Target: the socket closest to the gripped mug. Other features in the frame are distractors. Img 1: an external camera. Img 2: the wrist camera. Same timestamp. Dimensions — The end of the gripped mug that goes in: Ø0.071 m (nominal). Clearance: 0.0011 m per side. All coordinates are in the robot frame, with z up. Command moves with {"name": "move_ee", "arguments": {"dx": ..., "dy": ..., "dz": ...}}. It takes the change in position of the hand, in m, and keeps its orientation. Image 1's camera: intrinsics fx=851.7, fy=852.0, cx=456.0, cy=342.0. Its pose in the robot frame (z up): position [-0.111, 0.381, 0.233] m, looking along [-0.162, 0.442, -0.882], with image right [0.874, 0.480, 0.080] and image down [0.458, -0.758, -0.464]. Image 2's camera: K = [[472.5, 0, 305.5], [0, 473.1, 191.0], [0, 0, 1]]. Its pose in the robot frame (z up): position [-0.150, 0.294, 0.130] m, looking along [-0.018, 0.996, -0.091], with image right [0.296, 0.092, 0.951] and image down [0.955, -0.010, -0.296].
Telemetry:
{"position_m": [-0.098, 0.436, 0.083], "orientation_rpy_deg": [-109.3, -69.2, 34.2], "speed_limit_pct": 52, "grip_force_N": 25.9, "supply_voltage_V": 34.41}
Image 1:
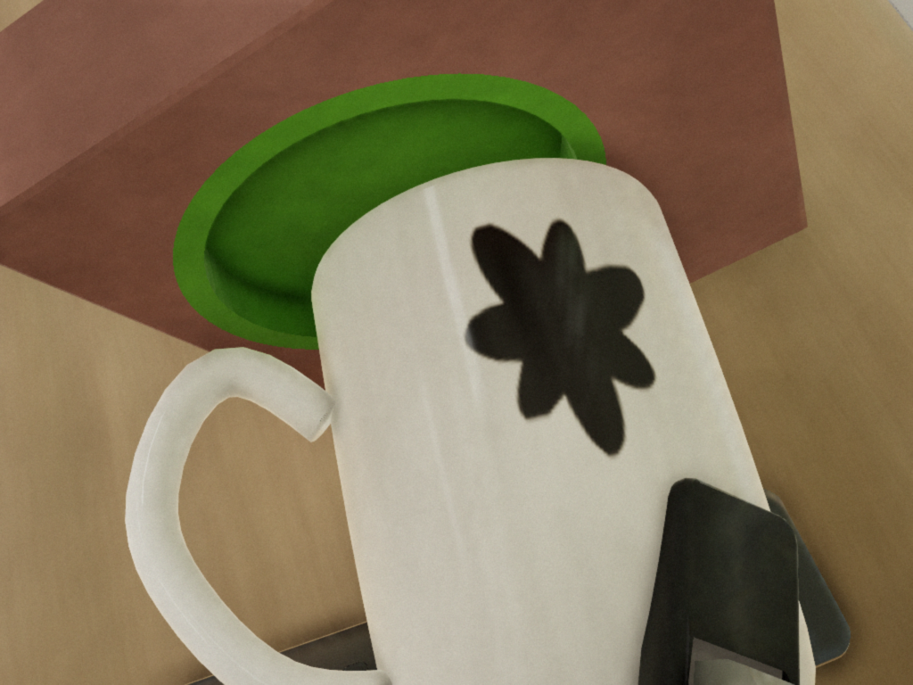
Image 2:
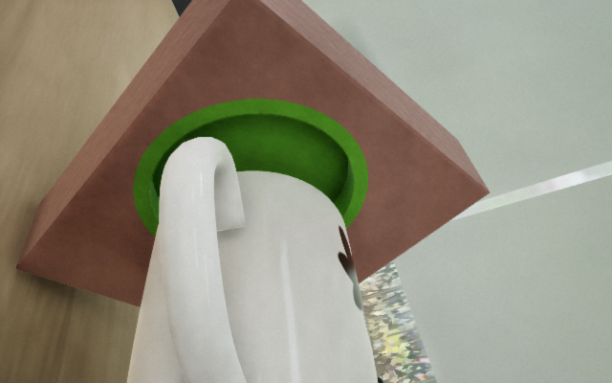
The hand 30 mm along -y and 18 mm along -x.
{"name": "move_ee", "arguments": {"dx": -0.018, "dy": -0.030, "dz": 0.000}}

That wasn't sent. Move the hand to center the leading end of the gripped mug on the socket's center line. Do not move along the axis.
{"name": "move_ee", "arguments": {"dx": -0.012, "dy": -0.012, "dz": 0.007}}
